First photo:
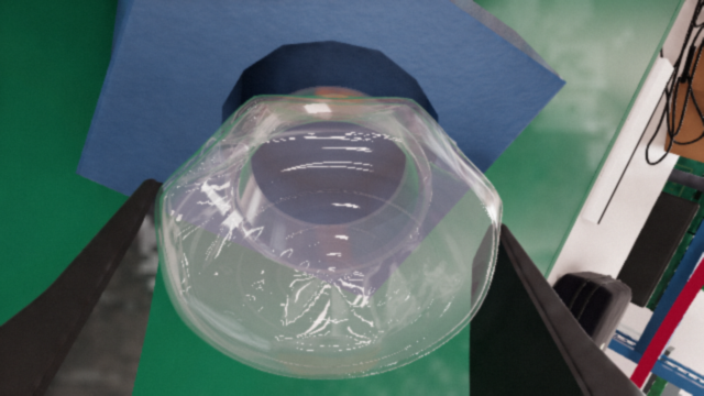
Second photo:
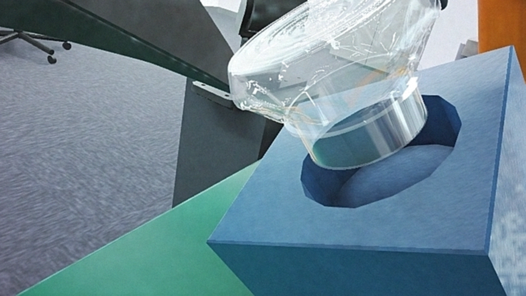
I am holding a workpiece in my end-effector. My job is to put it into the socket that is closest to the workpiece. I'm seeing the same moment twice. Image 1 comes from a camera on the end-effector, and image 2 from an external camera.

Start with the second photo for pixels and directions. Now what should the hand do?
Swing the workpiece's rear end 4° left, pivoting on its leading end. Then guide it straight in.
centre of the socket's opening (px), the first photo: [329, 150]
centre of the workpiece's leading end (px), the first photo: [329, 163]
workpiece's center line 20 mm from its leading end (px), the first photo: [330, 209]
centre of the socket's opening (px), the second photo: [372, 145]
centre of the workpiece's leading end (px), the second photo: [364, 129]
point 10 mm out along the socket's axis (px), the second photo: [360, 123]
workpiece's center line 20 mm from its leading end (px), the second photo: [341, 80]
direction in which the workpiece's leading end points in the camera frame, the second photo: [0.48, 0.77, 0.42]
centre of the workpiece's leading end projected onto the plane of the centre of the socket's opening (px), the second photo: [373, 145]
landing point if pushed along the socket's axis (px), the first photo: [330, 150]
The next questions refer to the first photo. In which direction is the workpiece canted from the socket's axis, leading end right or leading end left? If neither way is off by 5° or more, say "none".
none
